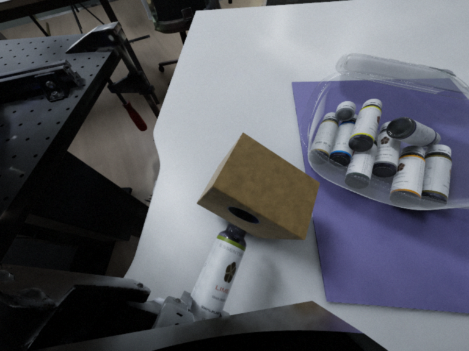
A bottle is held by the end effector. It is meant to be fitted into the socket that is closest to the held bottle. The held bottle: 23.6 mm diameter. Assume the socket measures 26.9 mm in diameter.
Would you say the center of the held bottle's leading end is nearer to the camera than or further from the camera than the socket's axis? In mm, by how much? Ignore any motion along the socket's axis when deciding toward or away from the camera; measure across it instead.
Hard to tell from this view: somewhere between 8.0 mm nearer and 6.0 mm further. I'd look again from closer, or from another side.
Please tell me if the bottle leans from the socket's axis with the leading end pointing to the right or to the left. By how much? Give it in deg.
Left, 1 degree
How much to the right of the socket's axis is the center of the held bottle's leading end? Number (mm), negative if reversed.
-0.2
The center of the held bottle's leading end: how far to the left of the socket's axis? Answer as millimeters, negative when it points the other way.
0.2
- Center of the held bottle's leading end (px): [237, 228]
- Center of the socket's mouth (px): [243, 215]
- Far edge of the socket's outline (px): [241, 219]
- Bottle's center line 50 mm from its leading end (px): [208, 298]
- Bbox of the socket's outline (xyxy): [228, 206, 258, 223]
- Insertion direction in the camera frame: [0.42, -0.80, 0.42]
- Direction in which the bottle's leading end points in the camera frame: [0.40, -0.82, 0.41]
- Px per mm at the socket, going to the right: 1.3
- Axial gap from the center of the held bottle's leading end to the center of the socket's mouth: 11.2 mm
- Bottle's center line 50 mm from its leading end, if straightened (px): [206, 297]
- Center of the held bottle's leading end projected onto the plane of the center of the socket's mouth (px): [242, 215]
